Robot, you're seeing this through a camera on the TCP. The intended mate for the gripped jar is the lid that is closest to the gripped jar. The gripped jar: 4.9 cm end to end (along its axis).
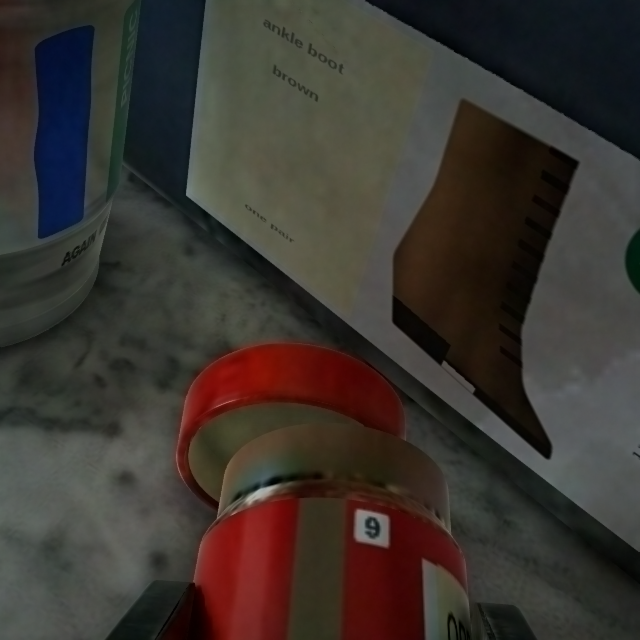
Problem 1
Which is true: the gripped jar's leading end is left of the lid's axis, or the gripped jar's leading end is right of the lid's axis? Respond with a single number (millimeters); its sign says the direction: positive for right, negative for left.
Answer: 8.5

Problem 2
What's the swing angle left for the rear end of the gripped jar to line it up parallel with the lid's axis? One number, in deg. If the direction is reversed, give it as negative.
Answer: -1

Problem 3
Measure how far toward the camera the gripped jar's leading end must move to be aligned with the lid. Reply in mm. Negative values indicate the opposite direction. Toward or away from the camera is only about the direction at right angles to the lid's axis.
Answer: -3.5

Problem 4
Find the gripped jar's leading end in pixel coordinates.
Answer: (335, 493)

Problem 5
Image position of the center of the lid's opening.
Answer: (290, 472)

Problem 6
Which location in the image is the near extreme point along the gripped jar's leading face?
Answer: (342, 422)

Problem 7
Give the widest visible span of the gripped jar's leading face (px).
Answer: 224

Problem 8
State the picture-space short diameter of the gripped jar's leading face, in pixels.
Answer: 128

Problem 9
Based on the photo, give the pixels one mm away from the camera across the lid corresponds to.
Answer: 3.1

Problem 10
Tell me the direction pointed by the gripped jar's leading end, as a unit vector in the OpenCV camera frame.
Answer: [0.06, -0.69, 0.72]

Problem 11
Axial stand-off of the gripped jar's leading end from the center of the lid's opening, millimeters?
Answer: 6.4 mm

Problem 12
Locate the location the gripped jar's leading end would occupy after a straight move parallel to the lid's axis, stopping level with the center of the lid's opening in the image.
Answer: (336, 464)
